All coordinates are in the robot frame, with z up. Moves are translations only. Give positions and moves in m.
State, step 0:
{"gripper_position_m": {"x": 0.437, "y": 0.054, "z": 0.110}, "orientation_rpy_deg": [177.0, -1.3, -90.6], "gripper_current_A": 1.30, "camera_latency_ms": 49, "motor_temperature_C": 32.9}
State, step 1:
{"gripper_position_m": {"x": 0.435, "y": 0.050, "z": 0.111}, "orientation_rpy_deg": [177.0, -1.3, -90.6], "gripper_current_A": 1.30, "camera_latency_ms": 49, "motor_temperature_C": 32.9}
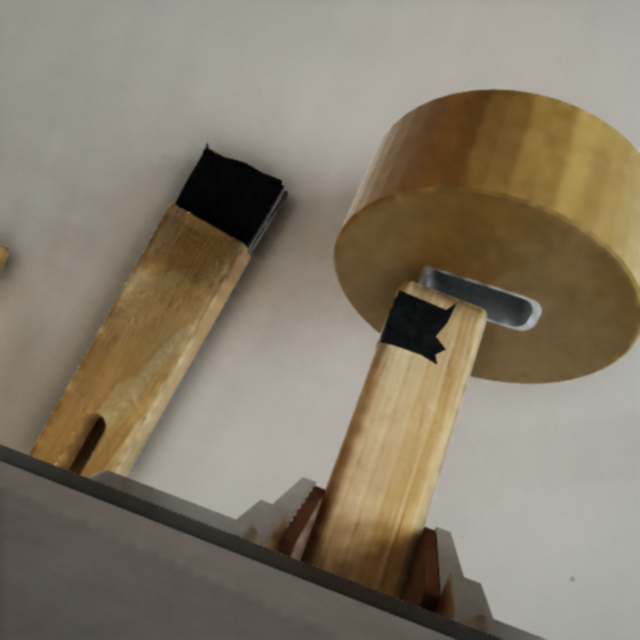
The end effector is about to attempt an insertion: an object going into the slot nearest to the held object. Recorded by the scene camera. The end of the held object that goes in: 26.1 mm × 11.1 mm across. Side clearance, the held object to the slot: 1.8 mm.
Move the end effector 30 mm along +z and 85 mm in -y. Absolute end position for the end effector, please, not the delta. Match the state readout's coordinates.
{"x": 0.435, "y": -0.035, "z": 0.141}
